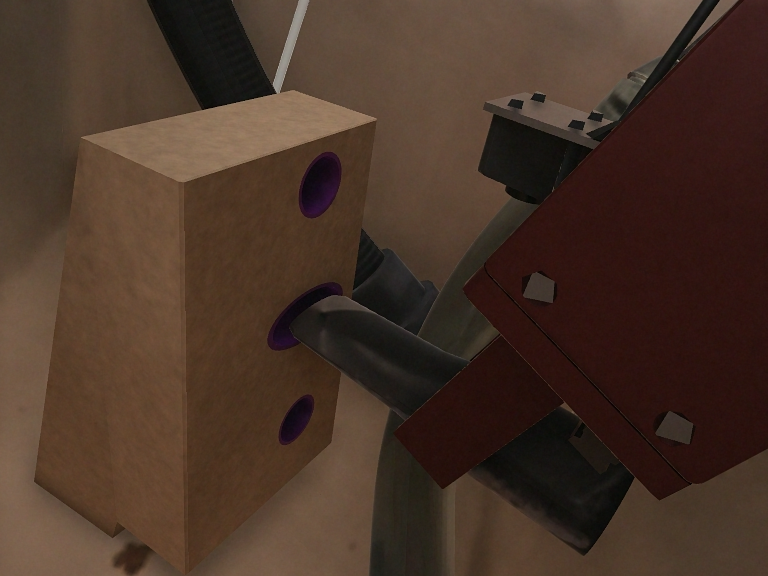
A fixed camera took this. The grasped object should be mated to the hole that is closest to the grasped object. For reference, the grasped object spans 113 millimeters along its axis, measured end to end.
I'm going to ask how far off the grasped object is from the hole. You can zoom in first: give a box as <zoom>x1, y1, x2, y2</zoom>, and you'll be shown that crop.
<zoom>210, 106, 680, 576</zoom>
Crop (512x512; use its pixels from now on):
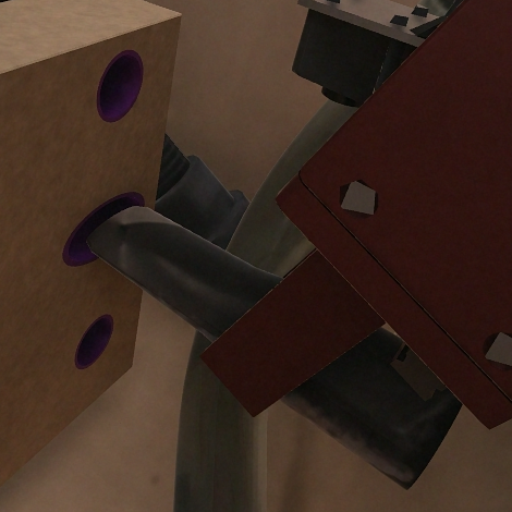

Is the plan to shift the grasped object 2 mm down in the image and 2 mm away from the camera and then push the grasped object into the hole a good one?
No. Tilt the grasped object's back end 6° up in the image and 5° towards the camera, pivoting on its leading end. Then make that move, and push it straight in.
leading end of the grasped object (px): x=113, y=223
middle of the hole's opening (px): x=106, y=228
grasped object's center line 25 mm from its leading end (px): x=175, y=264
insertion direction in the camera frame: [-0.83, -0.38, 0.40]
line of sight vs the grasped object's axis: 66°
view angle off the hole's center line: 61°
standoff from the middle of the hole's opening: 3 mm
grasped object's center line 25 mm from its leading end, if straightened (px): x=177, y=256
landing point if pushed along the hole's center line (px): x=107, y=220
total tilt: 7°
